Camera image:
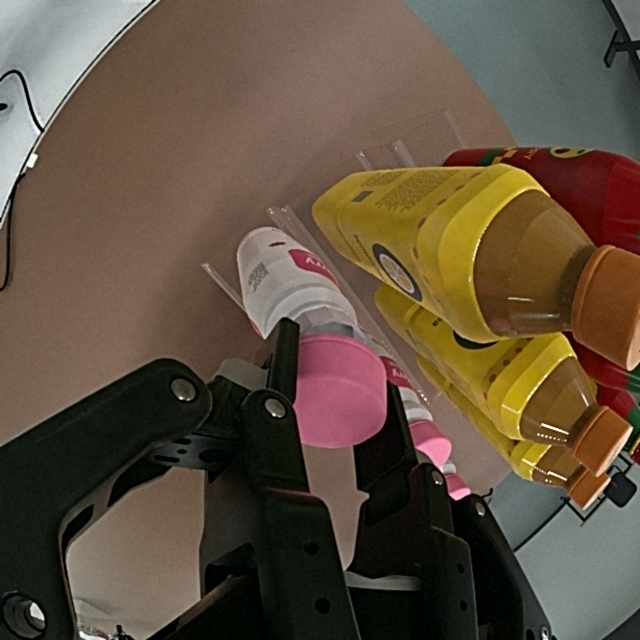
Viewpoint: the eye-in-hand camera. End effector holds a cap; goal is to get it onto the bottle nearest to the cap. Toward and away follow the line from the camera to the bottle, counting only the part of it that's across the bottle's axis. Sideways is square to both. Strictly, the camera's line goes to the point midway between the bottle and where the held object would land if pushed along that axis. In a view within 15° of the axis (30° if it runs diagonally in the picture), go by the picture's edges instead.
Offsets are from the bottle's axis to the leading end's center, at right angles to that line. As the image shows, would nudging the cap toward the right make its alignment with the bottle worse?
No

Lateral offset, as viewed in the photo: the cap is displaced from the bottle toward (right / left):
Left

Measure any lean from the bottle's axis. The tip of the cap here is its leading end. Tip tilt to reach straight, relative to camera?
3° away from the camera.

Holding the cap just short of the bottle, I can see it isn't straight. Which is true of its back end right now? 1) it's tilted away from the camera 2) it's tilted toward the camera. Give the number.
1

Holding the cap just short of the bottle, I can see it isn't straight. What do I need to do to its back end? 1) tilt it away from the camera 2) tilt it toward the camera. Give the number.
2

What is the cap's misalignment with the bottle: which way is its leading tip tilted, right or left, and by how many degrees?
Right, 26 degrees

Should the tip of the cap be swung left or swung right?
It should be swung left.

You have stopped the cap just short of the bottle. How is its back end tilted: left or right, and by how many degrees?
Left, 26°

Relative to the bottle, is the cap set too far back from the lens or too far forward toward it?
Too far forward toward the lens, 2 mm.

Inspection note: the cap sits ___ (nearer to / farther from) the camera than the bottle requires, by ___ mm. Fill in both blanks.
Nearer to, 2 mm
